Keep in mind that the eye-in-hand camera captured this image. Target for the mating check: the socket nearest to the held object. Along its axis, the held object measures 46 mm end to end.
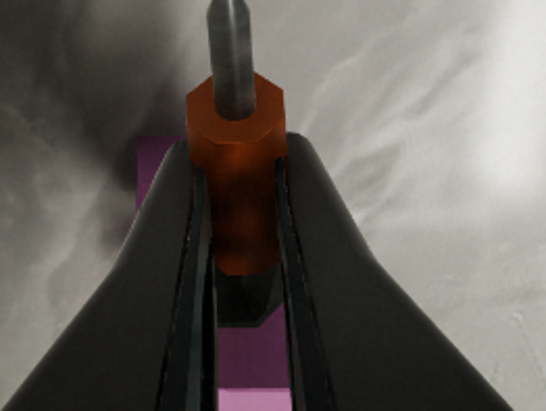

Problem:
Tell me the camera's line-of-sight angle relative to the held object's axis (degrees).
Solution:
37°

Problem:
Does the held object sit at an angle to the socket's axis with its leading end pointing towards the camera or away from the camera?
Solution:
towards

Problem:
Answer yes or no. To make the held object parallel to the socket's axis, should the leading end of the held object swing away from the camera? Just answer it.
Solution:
yes

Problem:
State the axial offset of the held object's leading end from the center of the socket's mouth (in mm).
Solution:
20.2 mm

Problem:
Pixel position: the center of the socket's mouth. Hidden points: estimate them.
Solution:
(233, 276)

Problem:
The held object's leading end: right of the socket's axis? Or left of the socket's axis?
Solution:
right

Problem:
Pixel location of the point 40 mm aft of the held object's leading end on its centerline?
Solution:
(229, 25)

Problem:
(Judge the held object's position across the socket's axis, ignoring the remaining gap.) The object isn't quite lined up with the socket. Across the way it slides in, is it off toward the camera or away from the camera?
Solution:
toward

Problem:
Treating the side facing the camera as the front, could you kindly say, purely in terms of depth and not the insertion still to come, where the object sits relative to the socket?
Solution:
In front of it

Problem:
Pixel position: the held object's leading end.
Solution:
(245, 239)

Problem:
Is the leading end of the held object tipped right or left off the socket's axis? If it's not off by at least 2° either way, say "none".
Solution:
right

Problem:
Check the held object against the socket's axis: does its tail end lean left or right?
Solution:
left

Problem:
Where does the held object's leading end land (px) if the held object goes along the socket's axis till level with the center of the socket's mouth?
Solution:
(235, 292)
